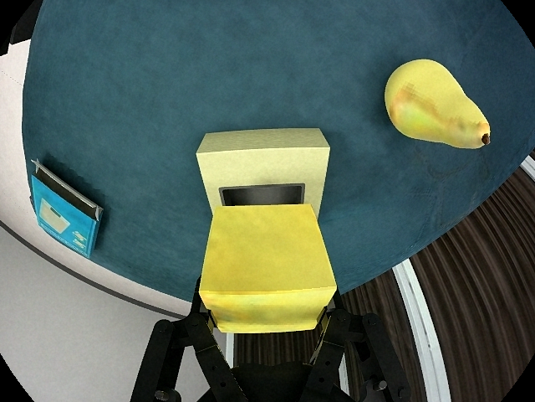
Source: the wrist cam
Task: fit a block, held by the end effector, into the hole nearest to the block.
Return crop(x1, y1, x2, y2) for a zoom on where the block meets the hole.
crop(110, 102, 410, 402)
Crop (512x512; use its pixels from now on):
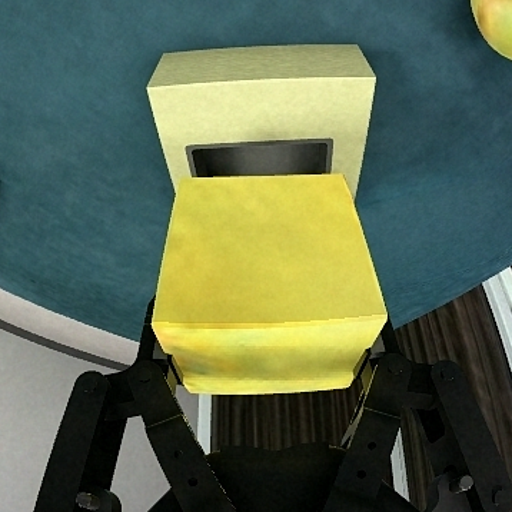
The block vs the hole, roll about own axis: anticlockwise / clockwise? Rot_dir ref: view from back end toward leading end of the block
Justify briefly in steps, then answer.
Across its leading end, its midline runs from [191, 230] to [335, 226]
Matched to the hole, that would run from [191, 231] to [335, 224]
So it's rolled about 2° clockwise
Final answer: clockwise
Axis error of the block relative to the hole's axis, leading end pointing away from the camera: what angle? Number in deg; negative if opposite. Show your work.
Leading end at [263, 229]
50 mm back along its center line: [267, 321]
If it were straight, that would be at [266, 325]
The difference has a component of 3.5 px nearer to the camera
At about 0.94 px/mm, that's 3.5 / 0.94 = 3.7 mm
Its back end leans asin(3.7 / 50) = 4° that way, so its leading end points further from the camera
Final answer: +4
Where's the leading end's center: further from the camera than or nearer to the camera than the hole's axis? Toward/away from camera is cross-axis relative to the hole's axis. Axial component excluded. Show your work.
Leading end at [263, 229], hole at [262, 193]
Gap along the axis ≈ 38.6 mm
Pushed straight in, it lands at [261, 173]
Its miss has a component of 19.5 px nearer to the camera
Scale that way ≈ 1.23 px/mm
Offset = 19.5 / 1.23 = 15.9 mm
Final answer: nearer
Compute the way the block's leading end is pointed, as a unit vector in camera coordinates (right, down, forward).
[-0.04, -0.62, 0.78]
